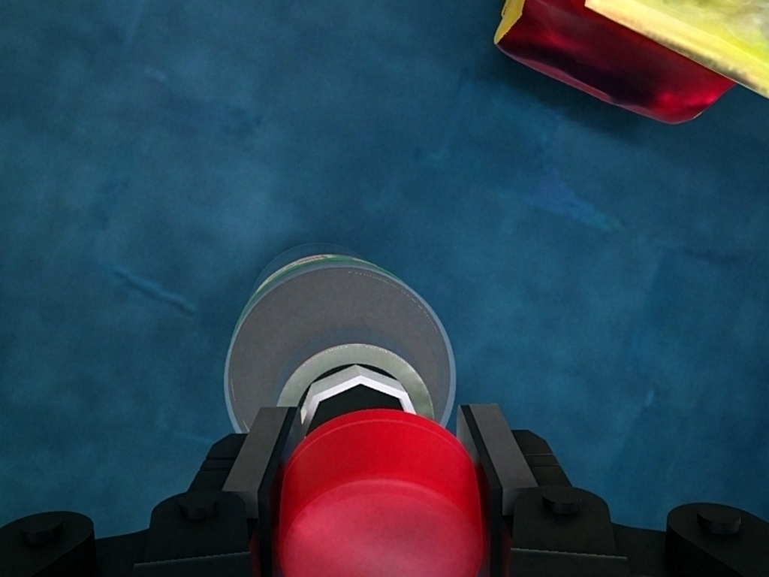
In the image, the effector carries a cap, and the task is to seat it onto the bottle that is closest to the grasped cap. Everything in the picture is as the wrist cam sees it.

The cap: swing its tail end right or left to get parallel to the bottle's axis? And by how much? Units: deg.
11 deg right
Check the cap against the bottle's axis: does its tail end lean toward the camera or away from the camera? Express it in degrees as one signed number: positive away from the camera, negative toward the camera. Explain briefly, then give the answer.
Leading end at (380, 490)
10 mm back along its center line: (380, 533)
If it were straight, that would be at (387, 512)
The difference has a component of 19.6 px away from the camera
At about 6.59 px/mm, that's 19.6 / 6.59 = 3.0 mm
Its tail end leans asin(3.0 / 10) = 17° that way, so its leading end points toward the camera
Answer: 17
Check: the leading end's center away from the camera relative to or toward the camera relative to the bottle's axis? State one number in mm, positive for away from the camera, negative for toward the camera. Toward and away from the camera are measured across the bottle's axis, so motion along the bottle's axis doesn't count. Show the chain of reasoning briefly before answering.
Leading end at (380, 490), bottle at (360, 440)
Gap along the axis ≈ 30.5 mm
Pushed straight on, it lands at (363, 441)
Its miss has a component of 1.5 px away from the camera
Scale that way ≈ 5.08 px/mm
Offset = 1.5 / 5.08 = 0.3 mm
Answer: 0.3
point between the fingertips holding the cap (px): (379, 470)
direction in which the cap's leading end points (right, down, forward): [-0.01, -0.42, 0.91]
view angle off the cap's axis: 38 deg
